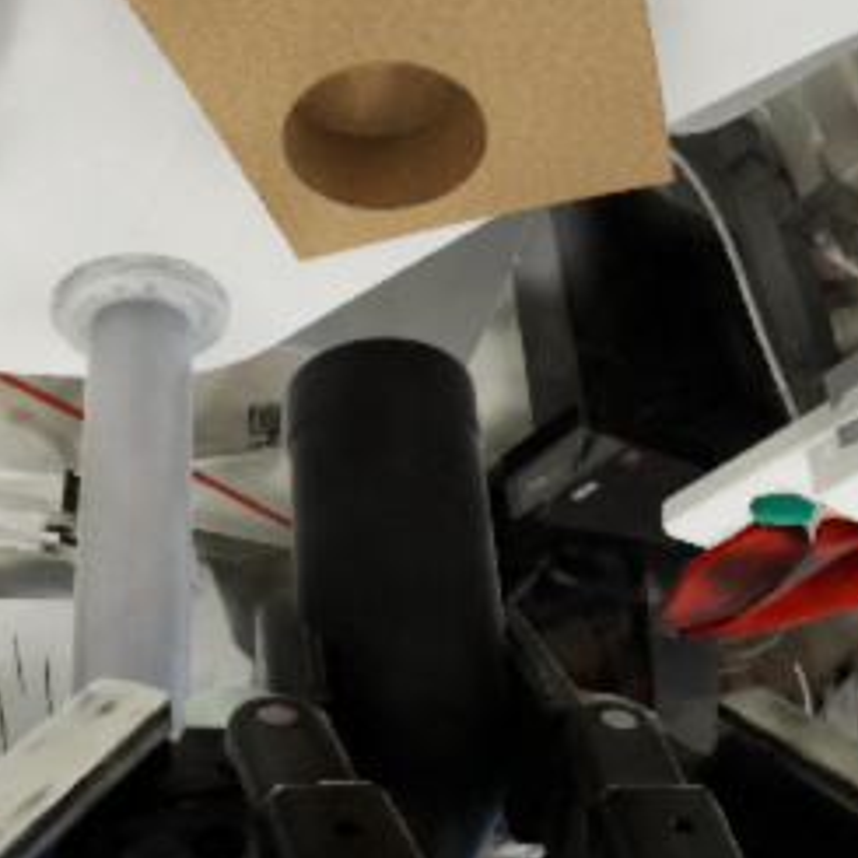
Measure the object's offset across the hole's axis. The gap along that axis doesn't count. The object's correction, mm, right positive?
5.9 mm

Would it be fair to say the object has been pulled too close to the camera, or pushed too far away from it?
pushed
